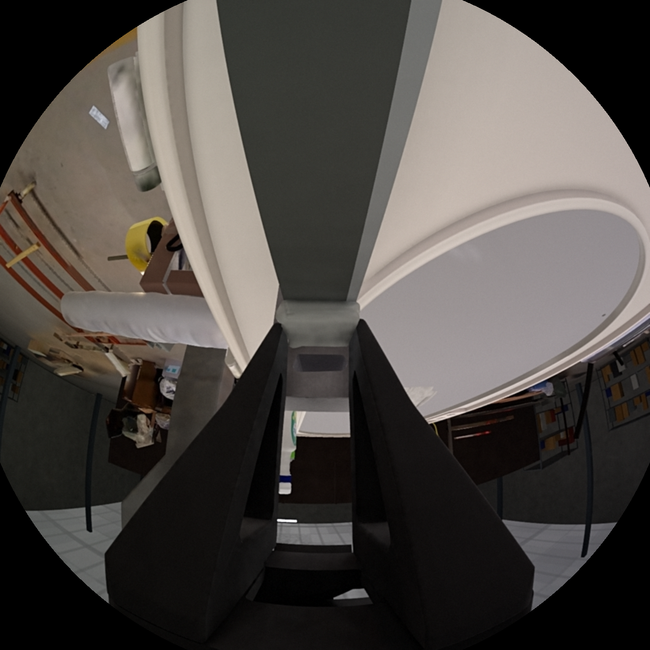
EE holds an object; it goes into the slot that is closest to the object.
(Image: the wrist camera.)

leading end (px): (319, 340)
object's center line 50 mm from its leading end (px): (321, 257)
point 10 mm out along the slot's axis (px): (319, 354)
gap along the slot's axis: 23.7 mm
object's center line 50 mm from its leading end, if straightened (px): (316, 224)
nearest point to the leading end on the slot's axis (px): (319, 339)
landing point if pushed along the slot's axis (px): (320, 363)

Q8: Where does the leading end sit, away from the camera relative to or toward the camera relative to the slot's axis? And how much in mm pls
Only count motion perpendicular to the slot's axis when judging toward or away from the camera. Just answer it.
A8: toward, 0.3 mm

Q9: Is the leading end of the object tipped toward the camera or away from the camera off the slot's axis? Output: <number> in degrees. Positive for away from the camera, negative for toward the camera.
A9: 9.8

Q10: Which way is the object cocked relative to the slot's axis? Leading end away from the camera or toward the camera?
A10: away

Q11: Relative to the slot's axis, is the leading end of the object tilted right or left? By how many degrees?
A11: left, 0.8 deg
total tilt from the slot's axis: 9.9 deg
